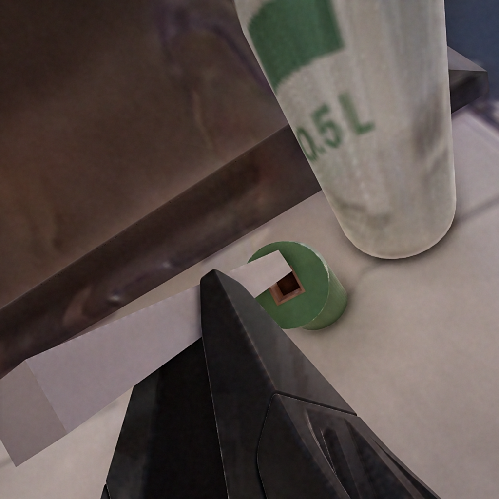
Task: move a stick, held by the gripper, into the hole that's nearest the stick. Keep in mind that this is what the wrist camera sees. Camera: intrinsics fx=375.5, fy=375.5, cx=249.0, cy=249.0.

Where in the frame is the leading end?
(274, 267)
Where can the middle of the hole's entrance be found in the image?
(284, 285)
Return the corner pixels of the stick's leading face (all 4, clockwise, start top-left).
(257, 264), (278, 249), (292, 270), (271, 284)
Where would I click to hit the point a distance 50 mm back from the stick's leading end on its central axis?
(218, 299)
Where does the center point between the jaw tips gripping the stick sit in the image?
(198, 298)
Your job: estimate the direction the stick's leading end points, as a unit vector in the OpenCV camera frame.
[0.33, -0.11, 0.94]
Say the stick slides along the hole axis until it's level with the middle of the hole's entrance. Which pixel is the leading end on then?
(277, 265)
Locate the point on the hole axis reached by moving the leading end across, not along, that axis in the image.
(281, 288)
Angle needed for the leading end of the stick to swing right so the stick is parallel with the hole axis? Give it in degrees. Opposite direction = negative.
-8
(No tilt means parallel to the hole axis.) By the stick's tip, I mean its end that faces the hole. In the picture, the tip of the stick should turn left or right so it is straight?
left
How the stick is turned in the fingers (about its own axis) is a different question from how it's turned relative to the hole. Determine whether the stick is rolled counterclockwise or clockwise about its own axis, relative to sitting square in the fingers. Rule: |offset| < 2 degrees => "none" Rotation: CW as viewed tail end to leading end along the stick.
none
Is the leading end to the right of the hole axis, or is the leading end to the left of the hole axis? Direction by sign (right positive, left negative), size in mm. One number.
-2.5
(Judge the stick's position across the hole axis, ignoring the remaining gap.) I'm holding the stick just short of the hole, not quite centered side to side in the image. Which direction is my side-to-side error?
Leftward.
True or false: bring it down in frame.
True
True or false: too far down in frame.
False
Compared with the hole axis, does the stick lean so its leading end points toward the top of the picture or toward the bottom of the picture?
up
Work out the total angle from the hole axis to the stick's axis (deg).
10 degrees
